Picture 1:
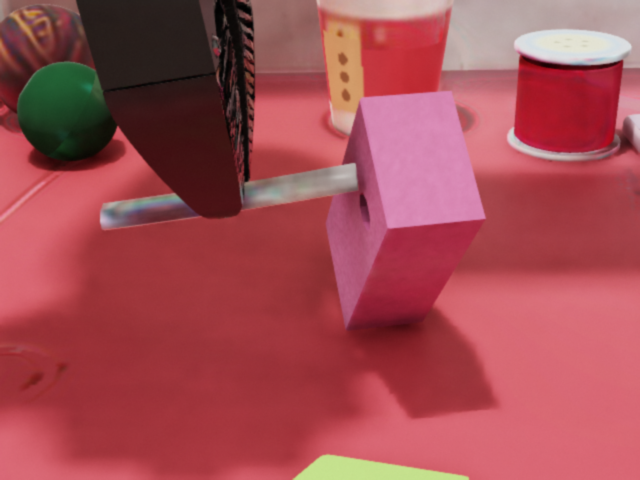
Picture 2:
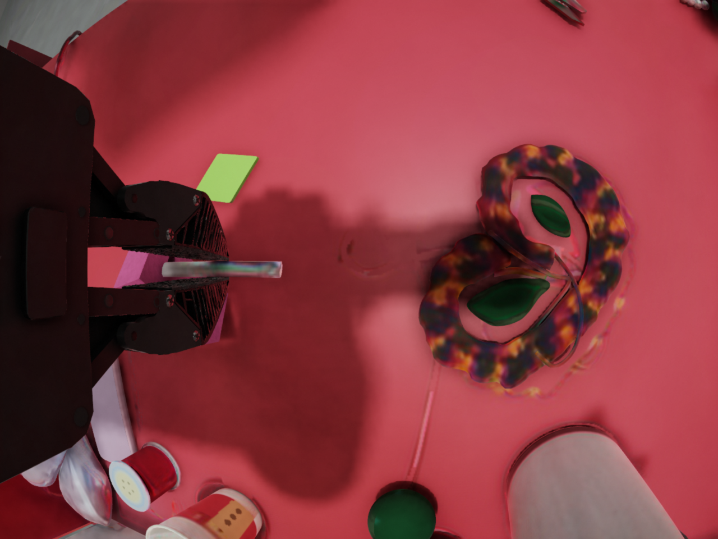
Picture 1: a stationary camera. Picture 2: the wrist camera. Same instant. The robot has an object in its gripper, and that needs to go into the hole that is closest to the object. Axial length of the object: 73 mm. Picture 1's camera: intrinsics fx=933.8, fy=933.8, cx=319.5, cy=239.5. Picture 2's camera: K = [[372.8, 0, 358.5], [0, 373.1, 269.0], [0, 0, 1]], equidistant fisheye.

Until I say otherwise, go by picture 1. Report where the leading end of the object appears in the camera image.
(357, 176)
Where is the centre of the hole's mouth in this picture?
(364, 211)
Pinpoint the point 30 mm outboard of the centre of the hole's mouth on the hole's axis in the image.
(256, 222)
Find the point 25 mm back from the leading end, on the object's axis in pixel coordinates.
(267, 190)
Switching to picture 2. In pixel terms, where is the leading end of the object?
(164, 269)
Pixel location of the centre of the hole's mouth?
(172, 264)
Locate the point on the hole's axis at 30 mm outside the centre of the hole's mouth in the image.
(208, 251)
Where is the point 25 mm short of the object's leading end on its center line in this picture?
(200, 269)
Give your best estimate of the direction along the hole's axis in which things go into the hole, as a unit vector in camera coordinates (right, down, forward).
[-0.93, 0.25, 0.26]
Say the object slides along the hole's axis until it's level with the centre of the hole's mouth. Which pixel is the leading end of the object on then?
(162, 270)
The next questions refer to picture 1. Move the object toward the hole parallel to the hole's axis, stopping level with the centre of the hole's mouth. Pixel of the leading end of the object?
(362, 176)
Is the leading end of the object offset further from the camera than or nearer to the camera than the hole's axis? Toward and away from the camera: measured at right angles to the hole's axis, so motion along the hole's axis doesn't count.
Nearer
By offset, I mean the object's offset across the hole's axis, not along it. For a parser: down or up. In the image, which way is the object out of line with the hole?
up
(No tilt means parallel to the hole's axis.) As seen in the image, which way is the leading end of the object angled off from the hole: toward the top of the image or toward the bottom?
top
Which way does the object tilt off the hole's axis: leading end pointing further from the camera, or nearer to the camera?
Nearer
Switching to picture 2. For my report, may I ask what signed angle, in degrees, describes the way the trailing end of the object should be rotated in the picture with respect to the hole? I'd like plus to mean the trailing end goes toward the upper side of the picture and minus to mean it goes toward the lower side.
+17°
